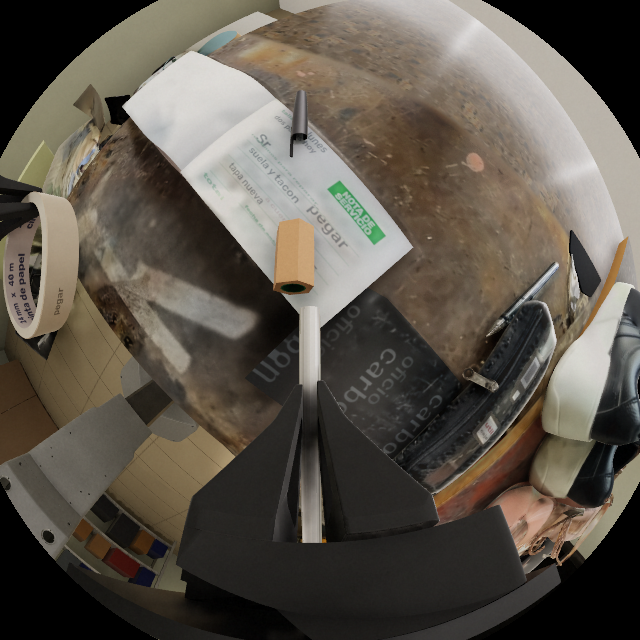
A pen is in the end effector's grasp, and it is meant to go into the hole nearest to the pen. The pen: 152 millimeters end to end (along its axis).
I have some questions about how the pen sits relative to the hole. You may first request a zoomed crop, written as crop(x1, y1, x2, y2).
crop(260, 240, 390, 370)
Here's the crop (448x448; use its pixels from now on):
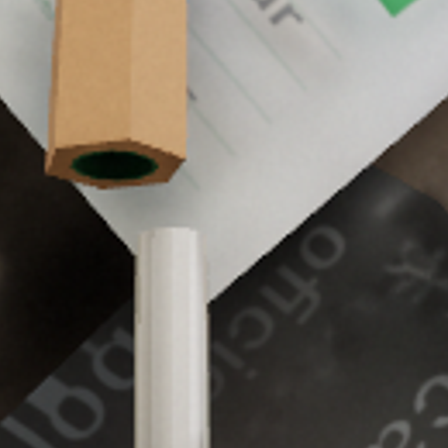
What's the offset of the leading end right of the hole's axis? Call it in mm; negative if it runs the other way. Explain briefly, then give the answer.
Leading end at (172, 237), hole at (114, 166)
Gap along the axis ≈ 10.2 mm
Pushed straight in, it lands at (171, 171)
Its miss has a component of 57.3 px right
Scale that way ≈ 6.84 px/mm
Offset = 57.3 / 6.84 = 8.4 mm
Answer: 8.4
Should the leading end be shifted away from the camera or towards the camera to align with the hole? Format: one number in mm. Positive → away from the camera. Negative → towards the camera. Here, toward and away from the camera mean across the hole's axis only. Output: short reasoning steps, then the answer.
Leading end at (172, 237), hole at (114, 166)
Gap along the axis ≈ 10.2 mm
Pushed straight in, it lands at (171, 171)
Its miss has a component of 4.5 px away from the camera
Scale that way ≈ 2.38 px/mm
Offset = 4.5 / 2.38 = 1.9 mm
Answer: -1.9
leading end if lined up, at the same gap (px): (113, 234)
